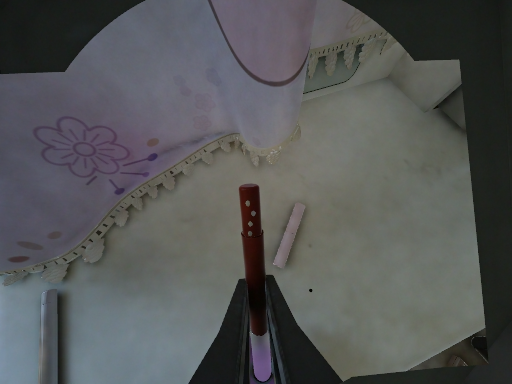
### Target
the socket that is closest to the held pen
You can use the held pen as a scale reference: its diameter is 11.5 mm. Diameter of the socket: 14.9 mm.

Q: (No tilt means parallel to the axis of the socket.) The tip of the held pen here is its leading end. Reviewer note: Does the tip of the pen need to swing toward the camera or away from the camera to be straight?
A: The tip needs to swing 5.9° toward the camera.

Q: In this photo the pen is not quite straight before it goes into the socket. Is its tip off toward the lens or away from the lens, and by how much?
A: Away from the lens, 5.9°

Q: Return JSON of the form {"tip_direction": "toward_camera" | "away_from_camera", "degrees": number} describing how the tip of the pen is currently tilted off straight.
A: {"tip_direction": "away_from_camera", "degrees": 5.9}

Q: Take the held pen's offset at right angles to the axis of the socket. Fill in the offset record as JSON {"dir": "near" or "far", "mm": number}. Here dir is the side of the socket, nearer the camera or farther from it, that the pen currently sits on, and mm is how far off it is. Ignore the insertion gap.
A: {"dir": "near", "mm": 3.1}

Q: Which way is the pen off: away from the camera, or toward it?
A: toward

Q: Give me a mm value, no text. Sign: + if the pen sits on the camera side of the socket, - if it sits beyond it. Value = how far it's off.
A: 3.1
